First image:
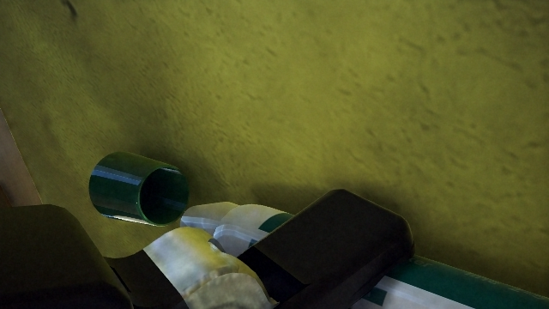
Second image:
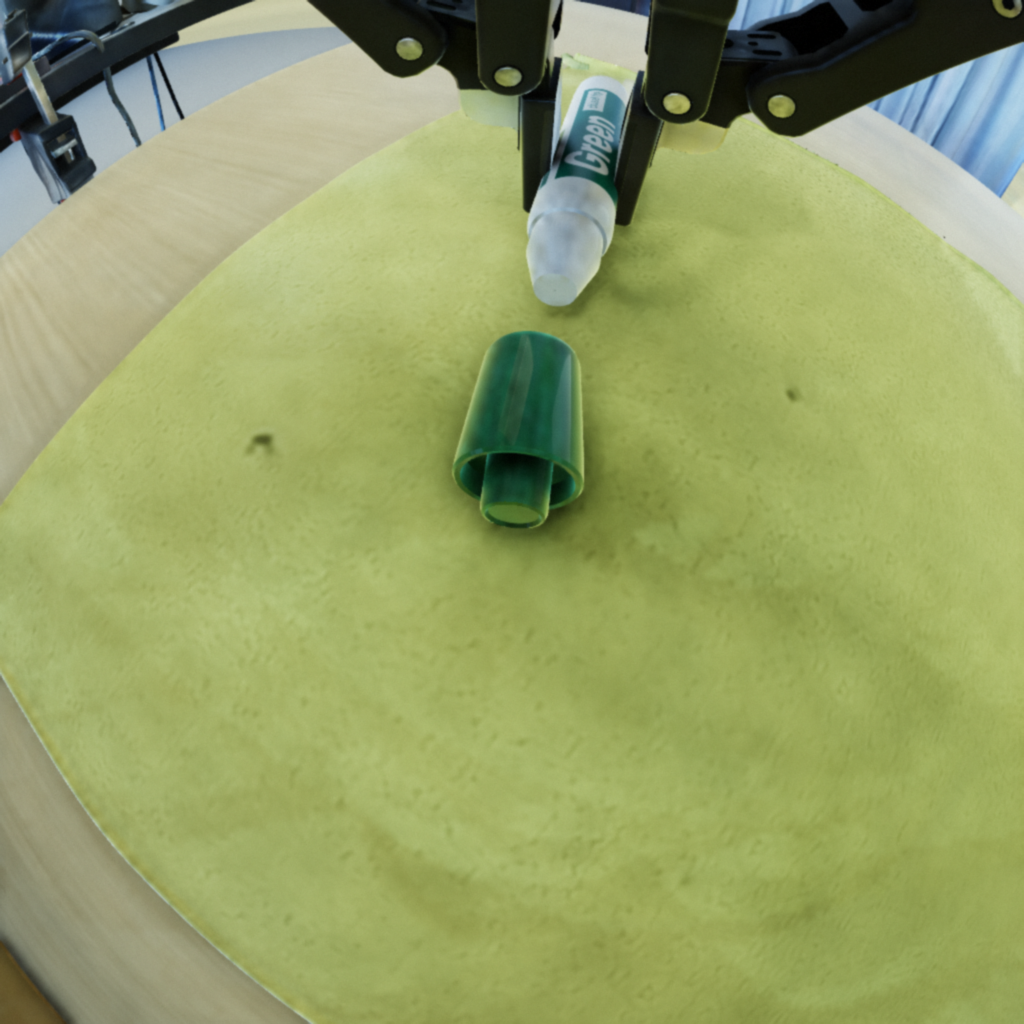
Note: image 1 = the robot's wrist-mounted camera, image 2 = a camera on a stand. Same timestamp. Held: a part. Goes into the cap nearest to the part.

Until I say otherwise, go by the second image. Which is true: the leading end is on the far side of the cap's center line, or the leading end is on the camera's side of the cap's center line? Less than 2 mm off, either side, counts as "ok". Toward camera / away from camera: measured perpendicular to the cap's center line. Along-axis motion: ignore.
camera's side
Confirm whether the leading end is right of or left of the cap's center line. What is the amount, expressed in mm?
right, 2.5 mm
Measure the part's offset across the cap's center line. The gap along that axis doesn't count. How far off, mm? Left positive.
-2.5 mm
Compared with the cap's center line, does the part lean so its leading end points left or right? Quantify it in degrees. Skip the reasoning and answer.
left, 5°
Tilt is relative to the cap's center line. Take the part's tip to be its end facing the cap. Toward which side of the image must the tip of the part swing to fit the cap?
Right
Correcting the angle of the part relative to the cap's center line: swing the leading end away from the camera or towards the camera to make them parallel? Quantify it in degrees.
towards, 1°
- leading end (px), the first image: (193, 222)
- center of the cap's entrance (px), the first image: (164, 195)
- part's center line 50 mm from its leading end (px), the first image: (364, 290)
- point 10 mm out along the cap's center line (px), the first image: (187, 201)
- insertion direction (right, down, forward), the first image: [-0.68, -0.08, 0.73]
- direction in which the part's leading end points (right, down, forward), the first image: [-0.70, -0.17, 0.69]
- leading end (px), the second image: (555, 290)
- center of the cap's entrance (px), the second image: (532, 363)
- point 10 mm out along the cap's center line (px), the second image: (537, 322)
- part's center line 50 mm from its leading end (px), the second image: (585, 167)
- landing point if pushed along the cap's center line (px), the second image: (549, 350)
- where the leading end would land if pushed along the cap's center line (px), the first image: (158, 212)
